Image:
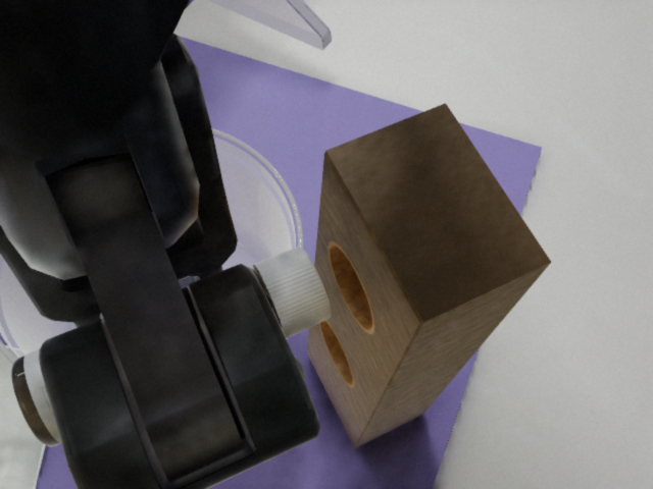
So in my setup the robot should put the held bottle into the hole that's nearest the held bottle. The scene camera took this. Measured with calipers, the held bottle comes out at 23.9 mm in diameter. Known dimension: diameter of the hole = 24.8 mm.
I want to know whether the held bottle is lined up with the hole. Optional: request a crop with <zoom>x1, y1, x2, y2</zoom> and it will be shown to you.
<zoom>190, 180, 410, 400</zoom>
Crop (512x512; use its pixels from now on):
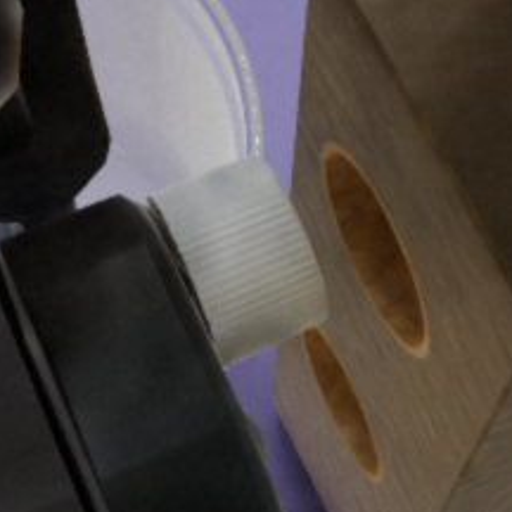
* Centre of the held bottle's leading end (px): [292, 235]
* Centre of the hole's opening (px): [373, 249]
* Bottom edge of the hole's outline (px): [417, 348]
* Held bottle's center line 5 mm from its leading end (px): [252, 252]
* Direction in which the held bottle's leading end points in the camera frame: [0.90, -0.38, 0.19]
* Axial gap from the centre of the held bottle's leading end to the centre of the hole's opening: 8 mm
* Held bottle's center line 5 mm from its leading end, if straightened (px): [253, 253]
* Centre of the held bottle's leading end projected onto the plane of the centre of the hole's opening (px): [352, 209]
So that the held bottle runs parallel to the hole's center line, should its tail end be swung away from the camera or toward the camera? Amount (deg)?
Toward, 2 degrees
